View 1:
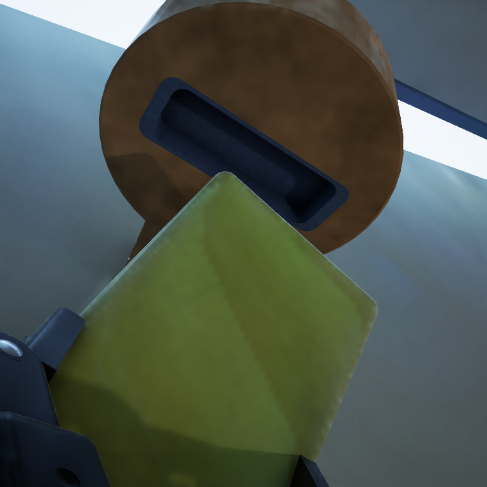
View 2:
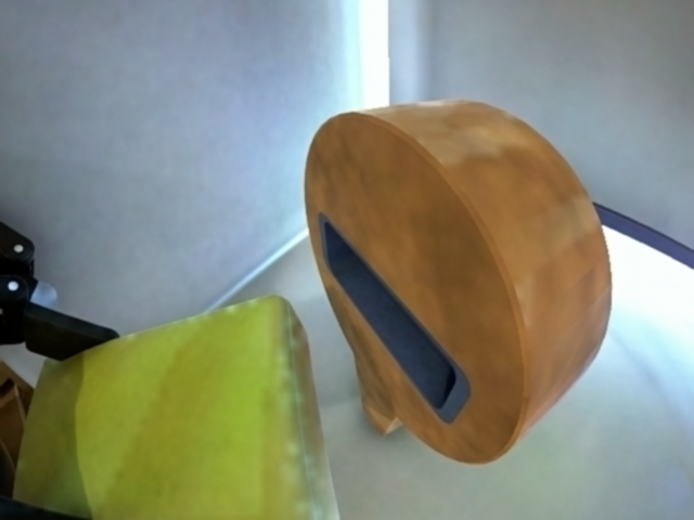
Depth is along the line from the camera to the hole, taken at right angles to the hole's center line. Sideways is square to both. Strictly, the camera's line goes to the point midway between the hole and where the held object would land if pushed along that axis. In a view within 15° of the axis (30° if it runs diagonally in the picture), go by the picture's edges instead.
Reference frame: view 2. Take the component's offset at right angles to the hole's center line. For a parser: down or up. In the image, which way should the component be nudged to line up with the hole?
up

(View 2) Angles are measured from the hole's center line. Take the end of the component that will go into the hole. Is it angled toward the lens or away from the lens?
Toward the lens

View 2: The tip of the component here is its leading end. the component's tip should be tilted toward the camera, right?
no

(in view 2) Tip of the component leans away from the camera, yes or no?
No

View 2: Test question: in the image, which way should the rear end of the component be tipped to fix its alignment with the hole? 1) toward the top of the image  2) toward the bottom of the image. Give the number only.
2

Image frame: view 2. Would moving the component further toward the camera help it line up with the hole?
No

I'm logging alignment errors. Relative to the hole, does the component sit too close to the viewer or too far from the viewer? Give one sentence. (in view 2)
It sits too close to the viewer.

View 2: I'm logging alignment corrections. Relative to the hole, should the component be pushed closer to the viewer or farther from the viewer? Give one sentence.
It should be pushed farther from the viewer.
